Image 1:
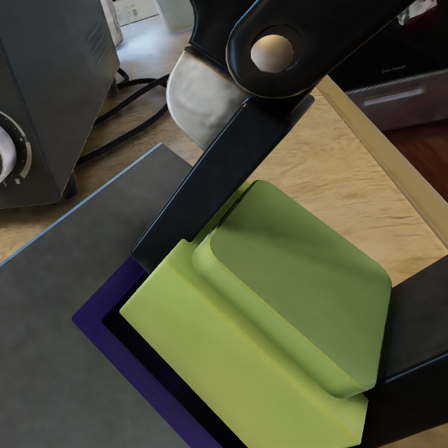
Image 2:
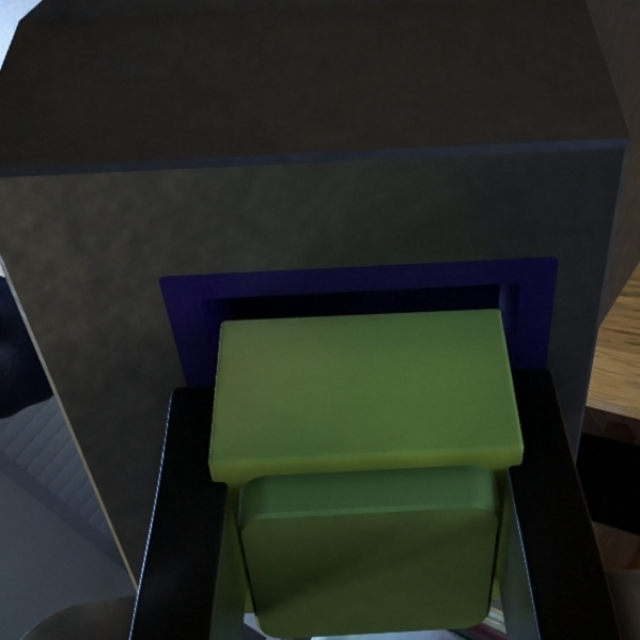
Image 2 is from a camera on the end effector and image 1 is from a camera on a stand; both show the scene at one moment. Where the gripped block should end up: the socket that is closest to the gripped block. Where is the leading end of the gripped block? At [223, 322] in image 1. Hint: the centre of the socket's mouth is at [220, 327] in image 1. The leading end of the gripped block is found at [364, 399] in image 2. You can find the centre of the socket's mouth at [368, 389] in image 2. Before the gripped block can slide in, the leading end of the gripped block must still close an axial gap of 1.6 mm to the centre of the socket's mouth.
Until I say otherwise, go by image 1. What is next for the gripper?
It's lined up and straight, so guide it straight in.
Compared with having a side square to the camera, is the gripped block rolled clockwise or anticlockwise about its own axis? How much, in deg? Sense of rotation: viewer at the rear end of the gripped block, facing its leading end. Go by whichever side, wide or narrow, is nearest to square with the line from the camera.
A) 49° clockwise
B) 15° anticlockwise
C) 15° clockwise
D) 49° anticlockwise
B
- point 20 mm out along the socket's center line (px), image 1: [283, 280]
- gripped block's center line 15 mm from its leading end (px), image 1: [270, 287]
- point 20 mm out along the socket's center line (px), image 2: [372, 533]
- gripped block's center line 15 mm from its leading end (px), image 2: [369, 506]
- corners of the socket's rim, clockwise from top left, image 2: [200, 299], [520, 283], [505, 462], [241, 477]
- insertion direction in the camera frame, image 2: [-0.05, -0.69, 0.72]
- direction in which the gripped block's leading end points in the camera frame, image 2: [-0.06, -0.68, 0.73]
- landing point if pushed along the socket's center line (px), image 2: [364, 389]
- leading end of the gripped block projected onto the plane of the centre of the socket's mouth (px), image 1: [218, 325]
